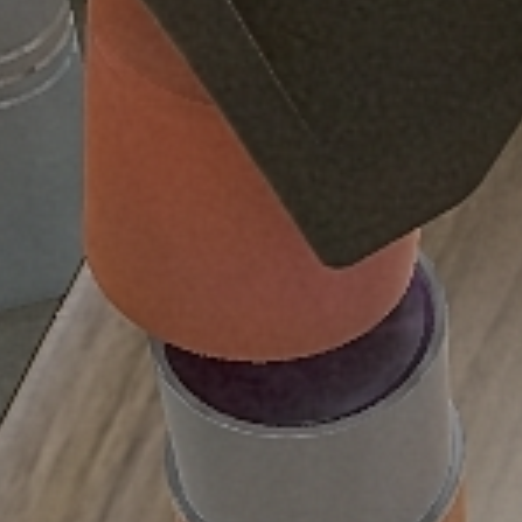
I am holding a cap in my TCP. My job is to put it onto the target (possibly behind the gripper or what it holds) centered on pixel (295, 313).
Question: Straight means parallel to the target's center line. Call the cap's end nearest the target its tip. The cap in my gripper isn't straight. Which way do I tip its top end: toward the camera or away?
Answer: Toward the camera.
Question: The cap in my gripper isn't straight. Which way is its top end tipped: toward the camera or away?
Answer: Away from the camera.
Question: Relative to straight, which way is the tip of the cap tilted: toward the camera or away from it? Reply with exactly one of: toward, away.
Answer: toward
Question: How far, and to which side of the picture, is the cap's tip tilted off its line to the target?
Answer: 9° to the left
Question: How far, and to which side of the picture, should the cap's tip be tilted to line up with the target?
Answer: 9° to the right
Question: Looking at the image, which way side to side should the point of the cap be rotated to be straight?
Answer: Right
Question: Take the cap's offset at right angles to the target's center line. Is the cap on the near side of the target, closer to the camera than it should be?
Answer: No
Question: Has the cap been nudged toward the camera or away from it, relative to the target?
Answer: Away from it
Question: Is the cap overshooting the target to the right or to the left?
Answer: left
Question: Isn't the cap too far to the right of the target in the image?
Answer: No
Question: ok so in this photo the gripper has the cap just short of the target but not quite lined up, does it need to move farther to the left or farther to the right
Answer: farther to the right
